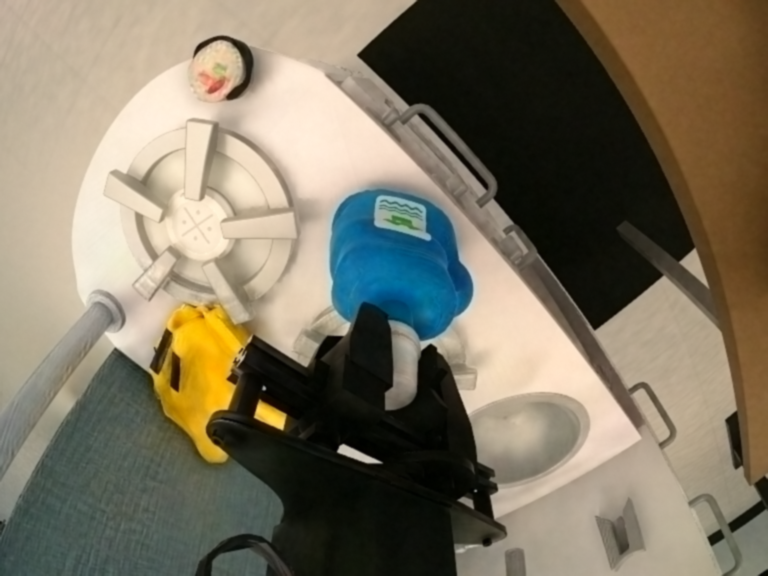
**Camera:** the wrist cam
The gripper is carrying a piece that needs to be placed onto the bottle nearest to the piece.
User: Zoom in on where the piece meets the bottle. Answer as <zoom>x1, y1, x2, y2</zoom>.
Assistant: <zoom>290, 290, 420, 420</zoom>
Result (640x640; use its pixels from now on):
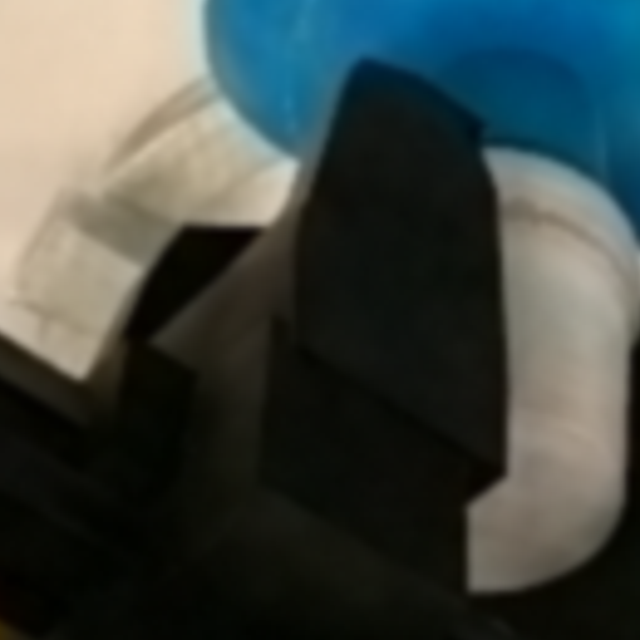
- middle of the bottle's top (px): [507, 219]
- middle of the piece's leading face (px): [476, 272]
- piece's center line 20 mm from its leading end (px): [483, 465]
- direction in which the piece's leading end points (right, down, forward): [-0.02, -0.55, 0.83]
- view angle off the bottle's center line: 37°
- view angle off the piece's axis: 42°
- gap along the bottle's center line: 1.7 mm
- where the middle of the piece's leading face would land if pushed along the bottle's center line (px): [476, 258]
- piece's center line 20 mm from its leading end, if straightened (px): [474, 454]
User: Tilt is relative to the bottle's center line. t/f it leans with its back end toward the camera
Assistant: false
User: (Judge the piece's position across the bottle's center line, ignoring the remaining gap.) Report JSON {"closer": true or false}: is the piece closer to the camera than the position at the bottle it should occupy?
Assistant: {"closer": false}
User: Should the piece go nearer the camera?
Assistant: Yes
